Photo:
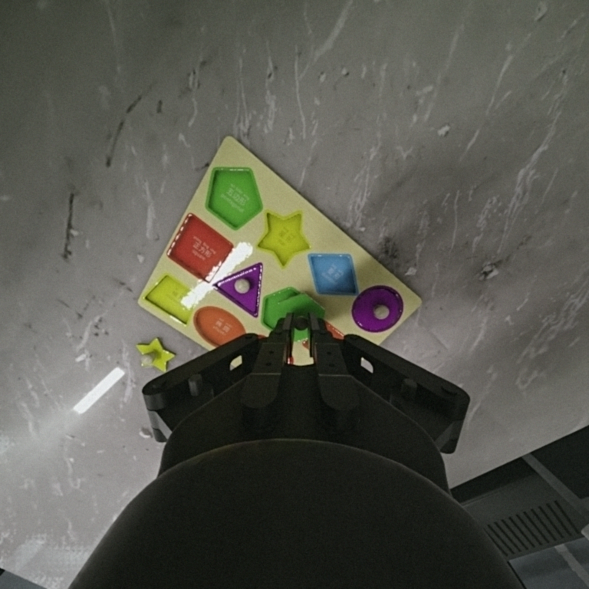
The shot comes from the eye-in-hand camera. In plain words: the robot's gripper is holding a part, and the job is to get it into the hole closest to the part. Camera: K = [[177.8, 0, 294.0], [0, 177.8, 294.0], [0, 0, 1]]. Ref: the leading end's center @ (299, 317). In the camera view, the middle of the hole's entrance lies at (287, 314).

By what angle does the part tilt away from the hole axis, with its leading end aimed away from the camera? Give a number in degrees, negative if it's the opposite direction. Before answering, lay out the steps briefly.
If it were straight, the part would be seen about 23° from end-on
It's seen about 24° from end-on
Its rear end leans 24 - 23 = 1° farther from the camera, so its leading end points closer to the camera
Answer: -1
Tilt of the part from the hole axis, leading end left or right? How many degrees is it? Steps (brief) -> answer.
Leading end at (299, 317)
10 mm back along its center line: (299, 322)
If it were straight, that would be at (299, 322)
The difference has a component of 0.0 px left
At about 1.11 px/mm, that's 0.0 / 1.11 = 0.0 mm
Its rear end leans asin(0.0 / 10) = 0° that way
Answer: 0°
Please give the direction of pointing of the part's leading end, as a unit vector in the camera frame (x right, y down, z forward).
[0.04, -0.29, 0.96]
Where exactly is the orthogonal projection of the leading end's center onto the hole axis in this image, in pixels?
(286, 317)
